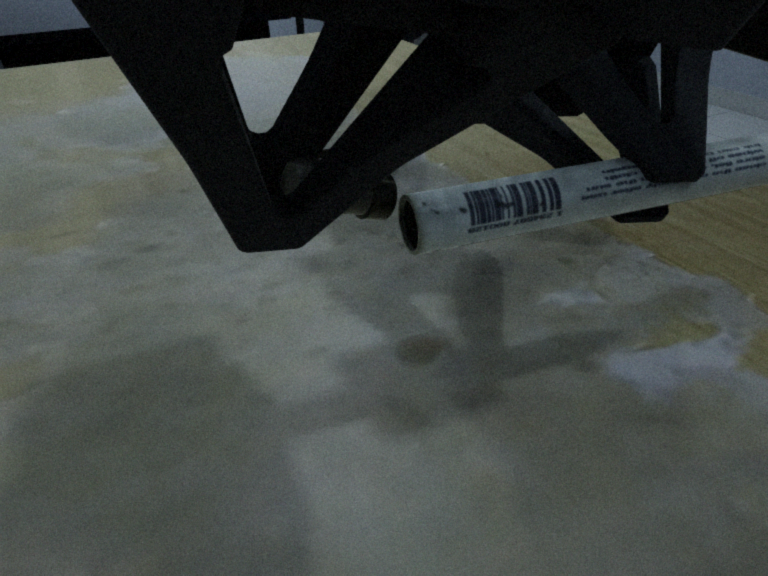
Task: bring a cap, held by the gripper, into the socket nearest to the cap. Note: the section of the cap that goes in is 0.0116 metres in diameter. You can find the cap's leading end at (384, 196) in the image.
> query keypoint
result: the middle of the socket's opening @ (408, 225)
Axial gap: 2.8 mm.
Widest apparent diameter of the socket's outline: 51 px
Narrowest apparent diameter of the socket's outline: 16 px
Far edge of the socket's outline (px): (400, 226)
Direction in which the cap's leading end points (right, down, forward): [0.84, -0.02, 0.55]
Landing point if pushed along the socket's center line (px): (395, 194)
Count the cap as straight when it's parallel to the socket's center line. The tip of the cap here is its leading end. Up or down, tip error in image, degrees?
Down 12°
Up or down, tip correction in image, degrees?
Up 12°
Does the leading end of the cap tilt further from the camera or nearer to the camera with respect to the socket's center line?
Further
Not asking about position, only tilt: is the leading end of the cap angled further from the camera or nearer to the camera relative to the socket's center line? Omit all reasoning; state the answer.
Further
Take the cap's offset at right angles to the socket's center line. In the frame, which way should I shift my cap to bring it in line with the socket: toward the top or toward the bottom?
bottom
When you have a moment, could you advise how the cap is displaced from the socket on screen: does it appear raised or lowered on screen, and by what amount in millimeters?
Raised, 7.7 mm
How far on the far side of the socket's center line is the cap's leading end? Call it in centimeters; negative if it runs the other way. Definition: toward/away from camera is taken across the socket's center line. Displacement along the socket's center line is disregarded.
0.60
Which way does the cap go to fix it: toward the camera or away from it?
Toward the camera, 6.0 mm.
